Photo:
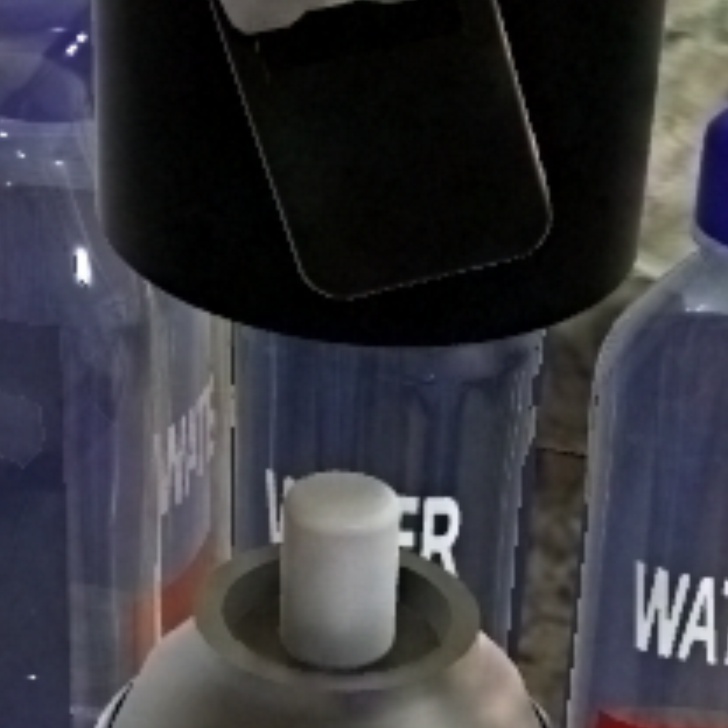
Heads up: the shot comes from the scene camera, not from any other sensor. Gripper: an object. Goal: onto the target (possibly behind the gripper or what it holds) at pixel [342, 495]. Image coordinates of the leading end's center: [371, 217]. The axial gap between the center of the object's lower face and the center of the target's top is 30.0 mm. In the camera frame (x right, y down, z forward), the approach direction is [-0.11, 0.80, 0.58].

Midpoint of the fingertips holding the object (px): [438, 149]
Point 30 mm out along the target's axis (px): [353, 220]
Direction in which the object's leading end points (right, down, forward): [-0.12, 0.78, 0.61]
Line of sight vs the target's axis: 60°
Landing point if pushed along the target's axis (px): [359, 492]
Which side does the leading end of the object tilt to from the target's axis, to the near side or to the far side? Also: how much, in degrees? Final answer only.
Far side, 2°
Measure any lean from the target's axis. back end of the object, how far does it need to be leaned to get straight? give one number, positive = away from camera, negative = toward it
+2°
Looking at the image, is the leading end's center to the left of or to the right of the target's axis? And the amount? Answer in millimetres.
Right, 1.7 mm
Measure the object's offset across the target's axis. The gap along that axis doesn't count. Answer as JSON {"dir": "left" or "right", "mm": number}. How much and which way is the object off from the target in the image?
{"dir": "right", "mm": 1.7}
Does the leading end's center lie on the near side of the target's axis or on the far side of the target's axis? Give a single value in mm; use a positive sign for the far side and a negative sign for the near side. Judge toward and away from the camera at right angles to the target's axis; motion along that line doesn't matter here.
0.8
